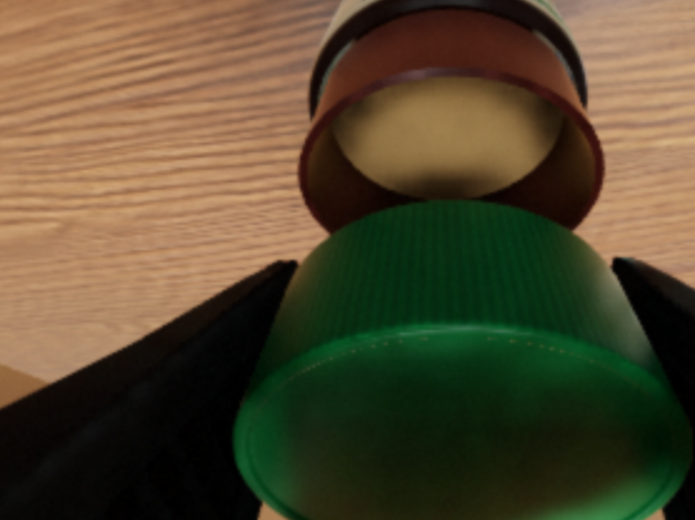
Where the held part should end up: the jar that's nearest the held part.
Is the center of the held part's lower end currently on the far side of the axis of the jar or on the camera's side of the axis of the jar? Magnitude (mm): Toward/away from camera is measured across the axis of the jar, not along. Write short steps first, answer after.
Leading end at (451, 337), jar at (448, 195)
Gap along the axis ≈ 18.1 mm
Pushed straight on, it lands at (448, 257)
Its miss has a component of 61.2 px away from the camera
Scale that way ≈ 2.74 px/mm
Offset = 61.2 / 2.74 = 22.3 mm
Final answer: Far side, 22.3 mm
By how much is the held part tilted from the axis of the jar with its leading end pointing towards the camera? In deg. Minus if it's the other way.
-15
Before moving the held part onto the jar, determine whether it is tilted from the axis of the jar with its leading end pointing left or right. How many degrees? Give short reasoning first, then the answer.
Leading end at (451, 337)
20 mm back along its center line: (455, 453)
If it were straight, that would be at (455, 464)
The difference has a component of 1.1 px right
At about 6.28 px/mm, that's 1.1 / 6.28 = 0.2 mm
Its rear end leans asin(0.2 / 20) = 1° that way, so its leading end points left
Final answer: Left, 1°
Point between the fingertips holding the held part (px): (448, 281)
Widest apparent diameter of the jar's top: 307 px
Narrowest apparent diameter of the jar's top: 203 px
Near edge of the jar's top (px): (444, 65)
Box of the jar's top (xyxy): [297, 68, 604, 272]
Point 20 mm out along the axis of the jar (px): (452, 292)
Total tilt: 15°
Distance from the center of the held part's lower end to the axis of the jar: 22.4 mm
